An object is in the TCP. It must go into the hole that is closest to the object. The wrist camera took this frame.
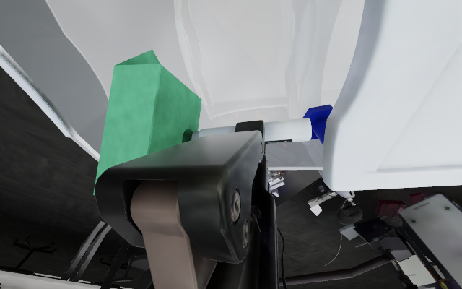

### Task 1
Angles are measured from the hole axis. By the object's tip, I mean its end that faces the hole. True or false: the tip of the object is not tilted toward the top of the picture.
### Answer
True
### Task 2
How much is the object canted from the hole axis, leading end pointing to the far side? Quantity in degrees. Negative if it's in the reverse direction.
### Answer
2.6
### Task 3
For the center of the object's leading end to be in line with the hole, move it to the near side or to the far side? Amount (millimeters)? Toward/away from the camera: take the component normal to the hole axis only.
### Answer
2.3 mm to the near side
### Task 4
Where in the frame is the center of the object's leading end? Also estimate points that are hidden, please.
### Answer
(191, 139)
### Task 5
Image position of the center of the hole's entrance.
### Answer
(188, 139)
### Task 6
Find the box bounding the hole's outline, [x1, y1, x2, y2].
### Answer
[182, 128, 193, 150]
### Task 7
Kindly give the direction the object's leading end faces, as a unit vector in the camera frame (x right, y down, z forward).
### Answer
[-0.95, 0.07, 0.29]
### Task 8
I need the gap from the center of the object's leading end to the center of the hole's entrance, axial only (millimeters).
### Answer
1.6
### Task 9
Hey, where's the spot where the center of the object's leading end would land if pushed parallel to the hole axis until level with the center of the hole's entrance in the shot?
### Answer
(189, 139)
